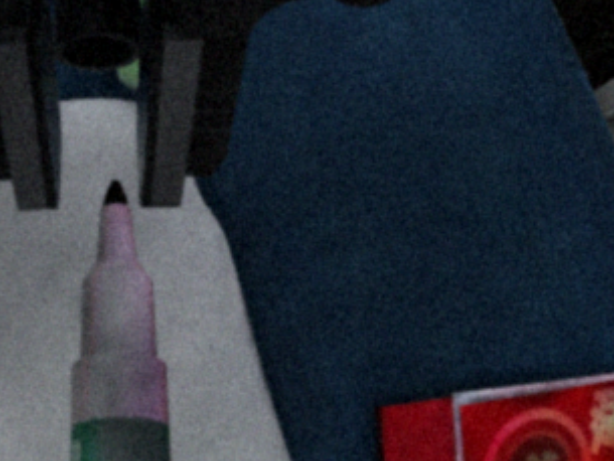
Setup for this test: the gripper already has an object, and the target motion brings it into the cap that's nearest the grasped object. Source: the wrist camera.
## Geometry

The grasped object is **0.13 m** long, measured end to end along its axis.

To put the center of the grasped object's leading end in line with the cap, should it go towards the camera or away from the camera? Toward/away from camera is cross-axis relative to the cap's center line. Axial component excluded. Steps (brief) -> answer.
Leading end at [115, 182], cap at [97, 52]
Gap along the axis ≈ 22.4 mm
Pushed straight in, it lands at [113, 66]
Its miss has a component of 13.9 px away from the camera
Scale that way ≈ 2.41 px/mm
Offset = 13.9 / 2.41 = 5.8 mm
Final answer: Towards
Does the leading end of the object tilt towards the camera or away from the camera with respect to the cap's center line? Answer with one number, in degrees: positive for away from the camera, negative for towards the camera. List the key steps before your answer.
If it were straight, the object would be seen about 74° from end-on
It's seen about 56° from end-on
Its back end leans 74 - 56 = 18° towards the camera, so its leading end points away from the camera
Final answer: 18
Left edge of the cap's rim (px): [61, 53]
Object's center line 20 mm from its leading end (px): [117, 285]
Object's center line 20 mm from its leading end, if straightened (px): [116, 295]
